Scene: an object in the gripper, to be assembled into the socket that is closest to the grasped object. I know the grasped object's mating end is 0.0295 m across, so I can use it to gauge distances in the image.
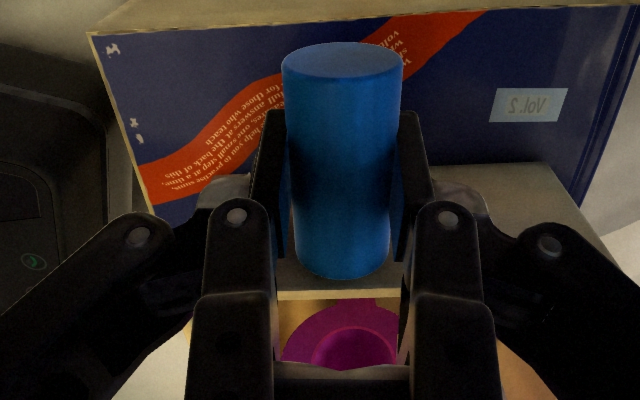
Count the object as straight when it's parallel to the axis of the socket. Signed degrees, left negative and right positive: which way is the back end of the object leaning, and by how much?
+4°
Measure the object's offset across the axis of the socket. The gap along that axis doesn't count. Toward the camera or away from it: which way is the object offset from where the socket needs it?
Away
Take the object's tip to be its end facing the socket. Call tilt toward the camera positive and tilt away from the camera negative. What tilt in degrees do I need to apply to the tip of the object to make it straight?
-4°
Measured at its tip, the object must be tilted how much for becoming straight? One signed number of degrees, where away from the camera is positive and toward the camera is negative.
+4°
